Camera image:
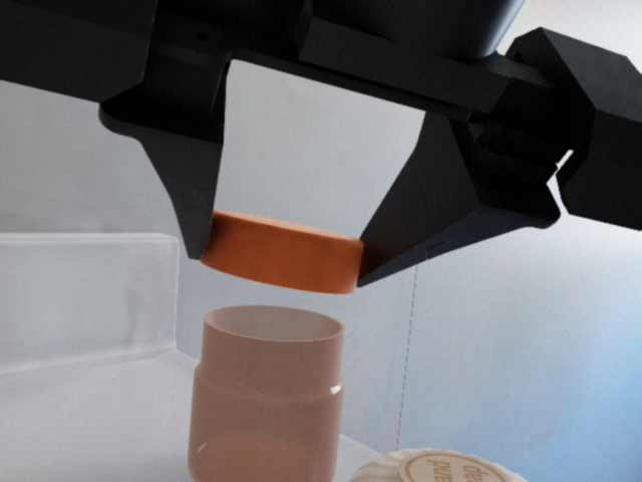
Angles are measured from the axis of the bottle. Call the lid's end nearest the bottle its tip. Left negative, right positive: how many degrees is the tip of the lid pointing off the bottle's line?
-6.3°
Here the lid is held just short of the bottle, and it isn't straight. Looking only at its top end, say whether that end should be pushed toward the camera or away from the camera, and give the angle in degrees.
Toward the camera, 2.6°
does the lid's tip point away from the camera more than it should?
no
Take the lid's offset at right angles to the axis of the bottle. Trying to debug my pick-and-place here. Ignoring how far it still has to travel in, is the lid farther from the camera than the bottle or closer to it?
Farther
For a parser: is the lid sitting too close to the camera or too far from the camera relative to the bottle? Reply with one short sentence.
It is too far from the camera.
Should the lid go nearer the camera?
Yes
